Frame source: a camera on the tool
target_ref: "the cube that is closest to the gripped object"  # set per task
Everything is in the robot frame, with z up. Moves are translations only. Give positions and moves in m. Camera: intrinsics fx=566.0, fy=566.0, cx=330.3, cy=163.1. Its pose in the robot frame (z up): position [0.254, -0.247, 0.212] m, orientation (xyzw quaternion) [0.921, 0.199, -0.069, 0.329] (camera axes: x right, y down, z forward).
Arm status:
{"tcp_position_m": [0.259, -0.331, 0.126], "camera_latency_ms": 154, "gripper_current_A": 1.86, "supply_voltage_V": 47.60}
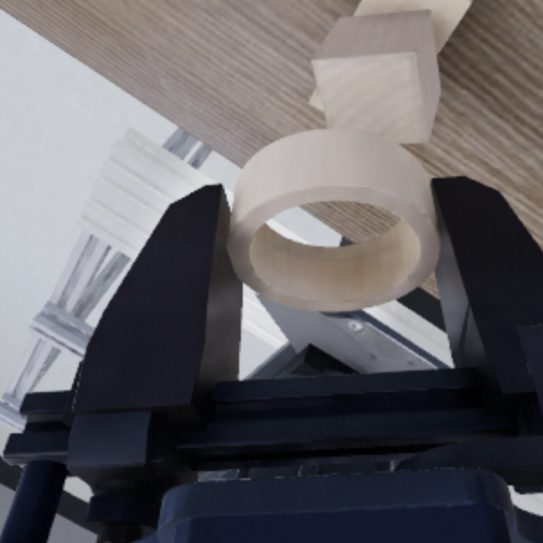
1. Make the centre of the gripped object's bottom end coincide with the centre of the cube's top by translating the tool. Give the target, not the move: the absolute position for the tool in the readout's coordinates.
[0.259, -0.333, 0.080]

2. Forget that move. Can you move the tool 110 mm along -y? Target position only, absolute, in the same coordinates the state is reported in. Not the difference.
[0.259, -0.441, 0.126]
